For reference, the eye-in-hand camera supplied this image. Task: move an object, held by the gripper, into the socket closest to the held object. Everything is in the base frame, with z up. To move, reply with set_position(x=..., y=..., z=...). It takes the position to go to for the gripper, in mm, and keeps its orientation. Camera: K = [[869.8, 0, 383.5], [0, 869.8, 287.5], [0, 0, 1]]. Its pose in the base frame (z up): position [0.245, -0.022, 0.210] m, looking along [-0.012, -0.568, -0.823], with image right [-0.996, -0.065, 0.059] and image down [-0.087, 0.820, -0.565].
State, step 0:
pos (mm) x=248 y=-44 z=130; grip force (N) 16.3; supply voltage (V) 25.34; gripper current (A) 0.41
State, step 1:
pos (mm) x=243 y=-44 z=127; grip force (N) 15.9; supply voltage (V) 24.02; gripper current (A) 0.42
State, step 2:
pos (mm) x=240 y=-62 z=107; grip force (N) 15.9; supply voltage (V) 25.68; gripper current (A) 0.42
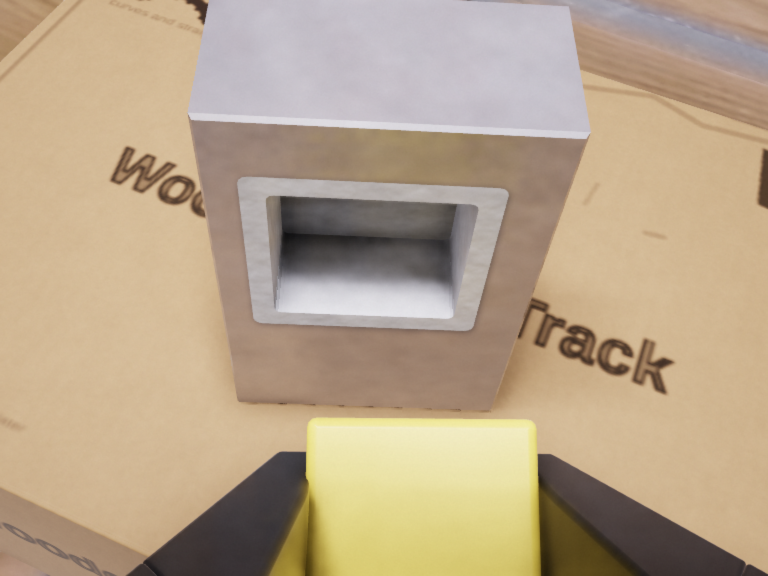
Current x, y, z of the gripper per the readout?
x=240 y=-62 z=107

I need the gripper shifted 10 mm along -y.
set_position(x=240, y=-72, z=107)
